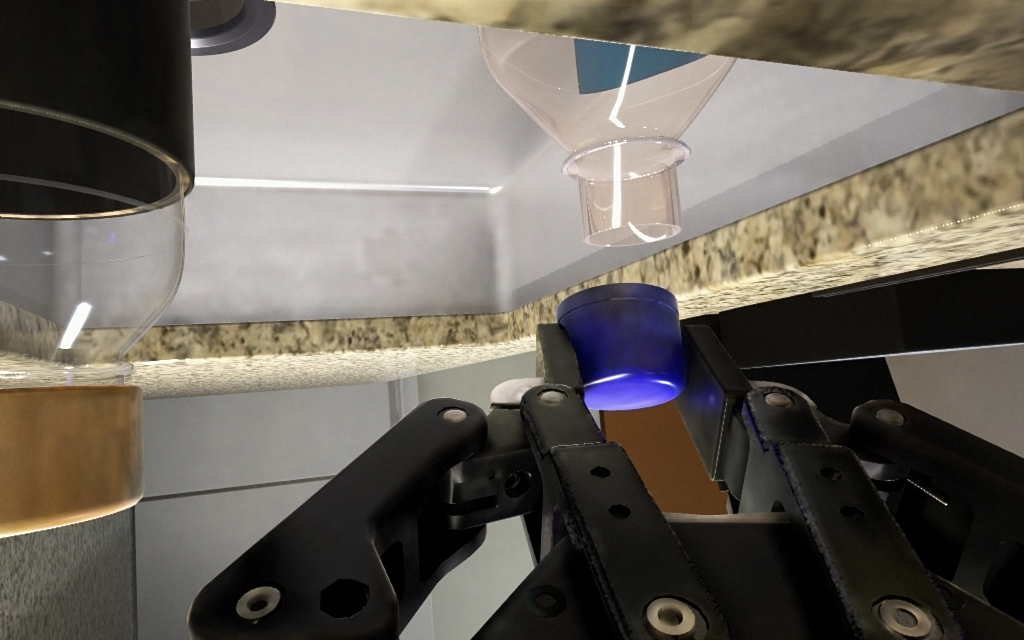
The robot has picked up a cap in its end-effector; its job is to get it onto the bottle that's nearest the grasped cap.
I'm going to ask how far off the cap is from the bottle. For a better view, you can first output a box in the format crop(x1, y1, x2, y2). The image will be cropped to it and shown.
crop(480, 220, 740, 480)
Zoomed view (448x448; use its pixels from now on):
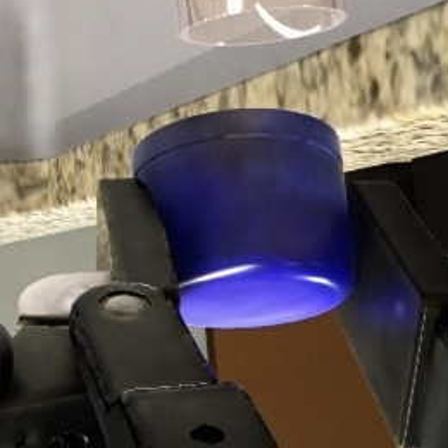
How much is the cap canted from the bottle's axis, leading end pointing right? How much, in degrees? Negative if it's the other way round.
0
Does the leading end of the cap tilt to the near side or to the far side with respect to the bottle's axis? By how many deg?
far side, 17°
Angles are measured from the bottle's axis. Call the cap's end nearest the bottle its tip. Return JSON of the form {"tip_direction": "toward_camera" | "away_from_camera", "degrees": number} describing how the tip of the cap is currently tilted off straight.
{"tip_direction": "away_from_camera", "degrees": 17}
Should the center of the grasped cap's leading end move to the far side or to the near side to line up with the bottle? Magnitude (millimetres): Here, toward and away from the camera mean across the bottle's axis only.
near side, 0.7 mm
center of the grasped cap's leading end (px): (234, 152)
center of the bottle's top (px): (262, 27)
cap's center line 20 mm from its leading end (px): (246, 281)
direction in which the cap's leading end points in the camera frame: [-0.02, -0.92, 0.39]
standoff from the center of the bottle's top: 18.1 mm
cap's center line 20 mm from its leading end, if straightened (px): (247, 287)
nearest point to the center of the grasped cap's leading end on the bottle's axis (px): (274, 147)
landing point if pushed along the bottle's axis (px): (223, 32)
